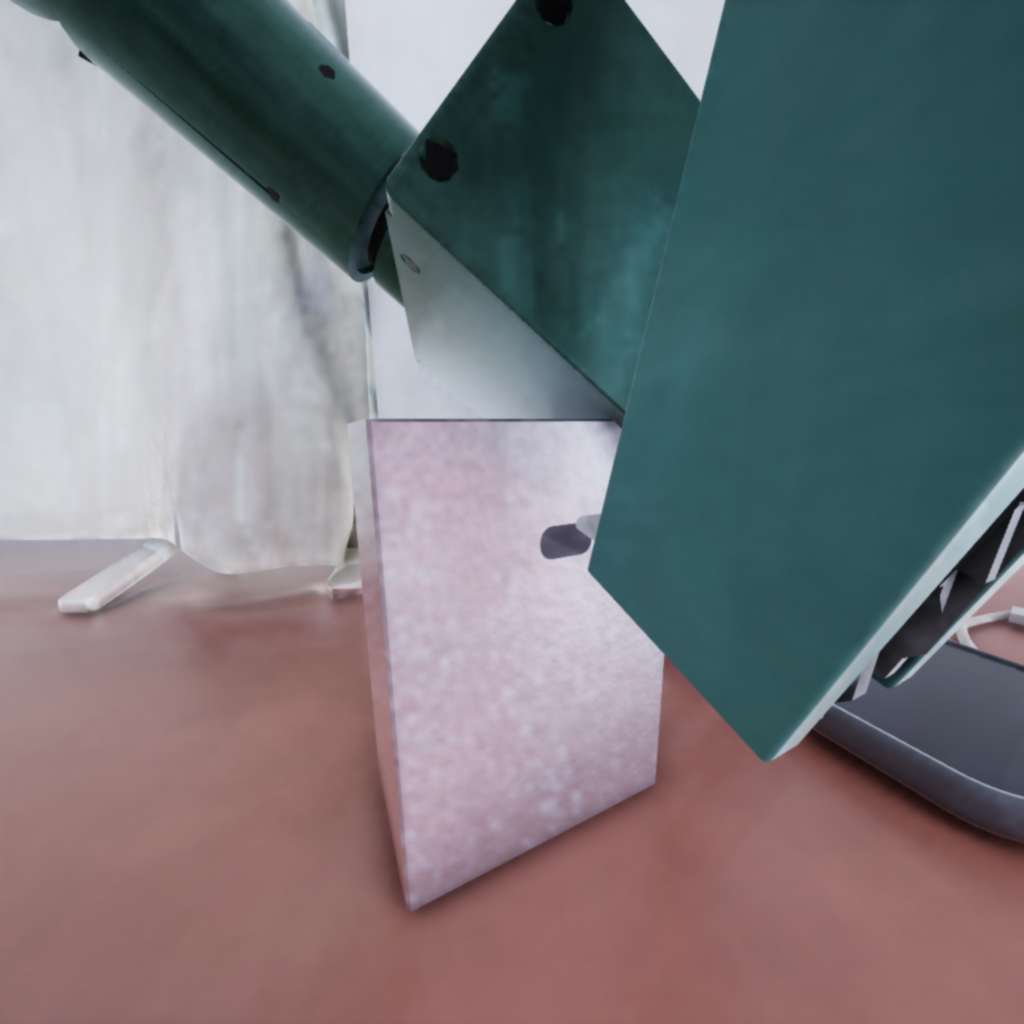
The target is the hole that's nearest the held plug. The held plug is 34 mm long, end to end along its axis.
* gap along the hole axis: 0.0108 m
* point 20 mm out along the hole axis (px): (643, 572)
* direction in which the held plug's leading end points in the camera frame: [-0.43, -0.38, 0.82]
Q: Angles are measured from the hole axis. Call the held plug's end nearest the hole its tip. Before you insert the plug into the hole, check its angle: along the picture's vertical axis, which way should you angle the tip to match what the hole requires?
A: Down
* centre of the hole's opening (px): (566, 540)
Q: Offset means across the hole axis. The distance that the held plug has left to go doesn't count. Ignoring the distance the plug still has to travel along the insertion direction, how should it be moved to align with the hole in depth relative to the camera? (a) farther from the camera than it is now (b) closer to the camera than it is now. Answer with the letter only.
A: a
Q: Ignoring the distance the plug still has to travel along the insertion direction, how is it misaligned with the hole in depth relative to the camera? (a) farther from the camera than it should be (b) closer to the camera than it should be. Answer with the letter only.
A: b
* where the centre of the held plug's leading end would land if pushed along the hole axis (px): (560, 509)
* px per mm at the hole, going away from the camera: 4.2
